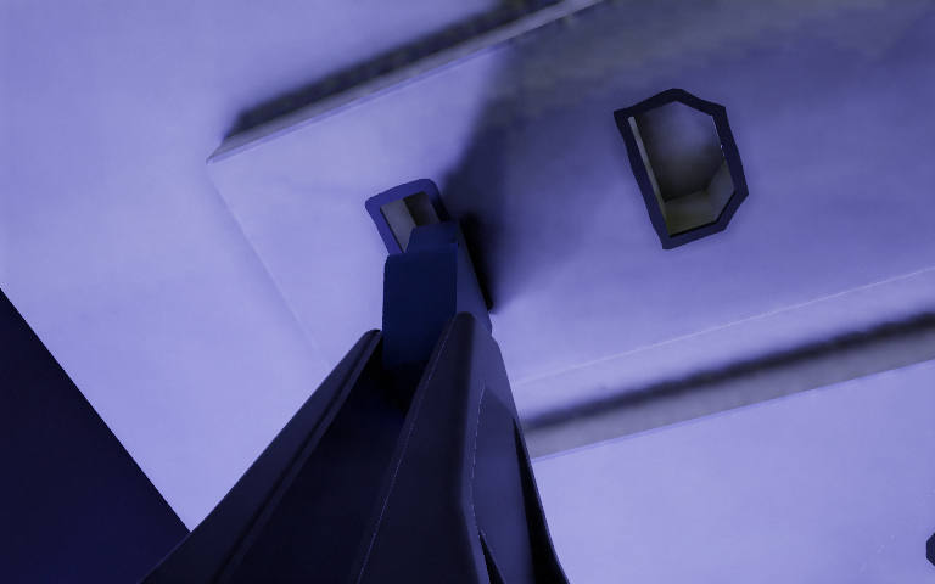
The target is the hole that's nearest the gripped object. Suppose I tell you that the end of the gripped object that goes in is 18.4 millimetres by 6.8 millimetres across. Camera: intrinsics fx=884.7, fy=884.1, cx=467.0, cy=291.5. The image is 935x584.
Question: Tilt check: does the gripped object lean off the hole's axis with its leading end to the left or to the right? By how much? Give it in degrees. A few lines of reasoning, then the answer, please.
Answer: Leading end at (453, 279)
10 mm back along its center line: (444, 318)
If it were straight, that would be at (444, 317)
The difference has a component of 1.2 px to the right
At about 7.54 px/mm, that's 1.2 / 7.54 = 0.2 mm
Its rear end leans asin(0.2 / 10) = 1° that way, so its leading end points to the left
Answer: Left, 1°

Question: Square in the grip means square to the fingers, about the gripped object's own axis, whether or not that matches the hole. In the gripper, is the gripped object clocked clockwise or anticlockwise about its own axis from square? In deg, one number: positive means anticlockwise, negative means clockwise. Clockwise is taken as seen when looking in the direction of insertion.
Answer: -1

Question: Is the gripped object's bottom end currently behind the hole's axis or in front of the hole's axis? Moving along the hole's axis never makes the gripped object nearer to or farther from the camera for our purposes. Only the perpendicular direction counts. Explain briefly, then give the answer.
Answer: Leading end at (453, 279), hole at (430, 255)
Gap along the axis ≈ 2.2 mm
Pushed straight in, it lands at (455, 271)
Its miss has a component of 8.0 px away from the viewer
Scale that way ≈ 5.98 px/mm
Offset = 8.0 / 5.98 = 1.3 mm
Answer: Behind

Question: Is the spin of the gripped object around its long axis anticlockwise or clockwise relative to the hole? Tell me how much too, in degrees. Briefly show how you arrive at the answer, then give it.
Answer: Across its leading end, its midline runs from (431, 283) to (476, 274)
Matched to the hole, that would run from (432, 285) to (475, 272)
So it's rolled about 8° clockwise
Answer: Clockwise, 8°

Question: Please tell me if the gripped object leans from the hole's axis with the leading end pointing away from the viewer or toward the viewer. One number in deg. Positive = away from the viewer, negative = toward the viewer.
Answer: -1
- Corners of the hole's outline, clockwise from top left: (376, 206), (425, 189), (480, 302), (434, 316)
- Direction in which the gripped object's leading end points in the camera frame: [0.10, -0.54, 0.84]
